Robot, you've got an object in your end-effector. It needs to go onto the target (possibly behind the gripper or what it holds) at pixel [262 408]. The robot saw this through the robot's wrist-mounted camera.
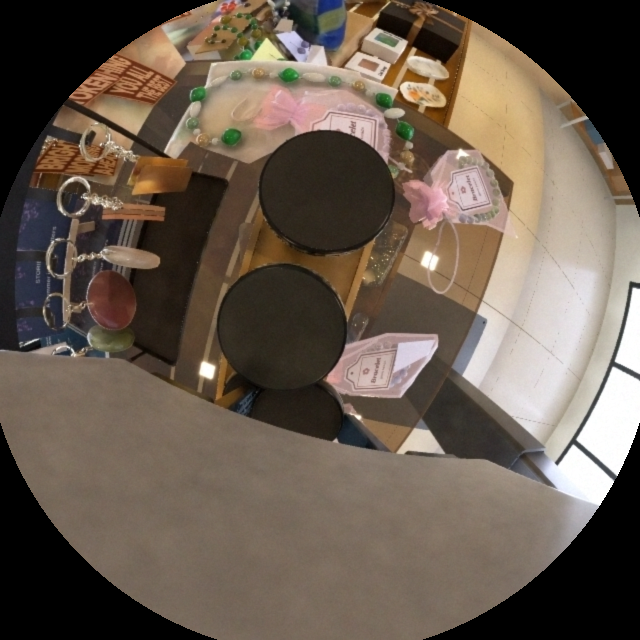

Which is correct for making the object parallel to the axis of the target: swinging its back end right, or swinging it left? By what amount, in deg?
Right, 4 degrees
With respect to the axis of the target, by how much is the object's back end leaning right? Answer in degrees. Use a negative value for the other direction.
-4
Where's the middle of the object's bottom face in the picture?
(297, 412)
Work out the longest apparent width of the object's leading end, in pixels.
92 px
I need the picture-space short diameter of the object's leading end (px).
74 px
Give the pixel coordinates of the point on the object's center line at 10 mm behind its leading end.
(296, 420)
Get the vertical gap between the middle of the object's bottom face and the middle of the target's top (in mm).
4.1 mm
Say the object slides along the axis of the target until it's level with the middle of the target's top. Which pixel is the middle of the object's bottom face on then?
(297, 409)
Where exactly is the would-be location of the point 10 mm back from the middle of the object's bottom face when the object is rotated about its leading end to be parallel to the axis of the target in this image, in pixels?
(297, 420)
